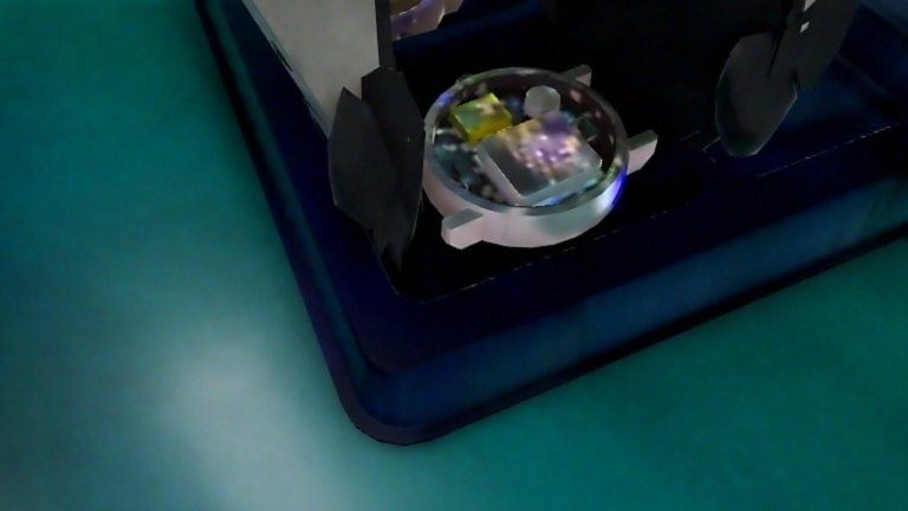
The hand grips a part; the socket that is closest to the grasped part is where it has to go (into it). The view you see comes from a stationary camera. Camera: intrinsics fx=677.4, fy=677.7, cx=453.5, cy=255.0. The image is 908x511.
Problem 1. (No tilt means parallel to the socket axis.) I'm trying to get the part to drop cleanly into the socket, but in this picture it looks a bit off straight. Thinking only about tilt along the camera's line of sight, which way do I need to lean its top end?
Away from the camera

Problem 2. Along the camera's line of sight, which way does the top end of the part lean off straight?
Toward the camera

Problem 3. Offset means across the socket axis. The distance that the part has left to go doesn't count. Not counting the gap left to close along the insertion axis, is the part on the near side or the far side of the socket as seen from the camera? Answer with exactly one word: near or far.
near

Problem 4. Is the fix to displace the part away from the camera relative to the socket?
Yes

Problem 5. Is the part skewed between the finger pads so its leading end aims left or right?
right

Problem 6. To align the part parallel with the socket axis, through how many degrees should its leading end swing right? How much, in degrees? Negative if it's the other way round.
1

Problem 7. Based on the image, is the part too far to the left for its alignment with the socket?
No

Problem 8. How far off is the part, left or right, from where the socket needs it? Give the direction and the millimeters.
6 mm right

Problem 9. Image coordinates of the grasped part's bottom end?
x=519, y=172

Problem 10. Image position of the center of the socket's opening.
x=489, y=133

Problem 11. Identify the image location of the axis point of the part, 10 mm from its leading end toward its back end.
x=524, y=133

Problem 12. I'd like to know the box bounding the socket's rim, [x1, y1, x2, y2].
[296, 9, 715, 310]

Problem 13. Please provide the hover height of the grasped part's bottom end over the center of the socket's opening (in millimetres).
2

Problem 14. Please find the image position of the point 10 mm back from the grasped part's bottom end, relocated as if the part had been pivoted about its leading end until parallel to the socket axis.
x=523, y=132

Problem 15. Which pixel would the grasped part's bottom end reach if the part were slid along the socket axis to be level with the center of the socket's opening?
x=519, y=180
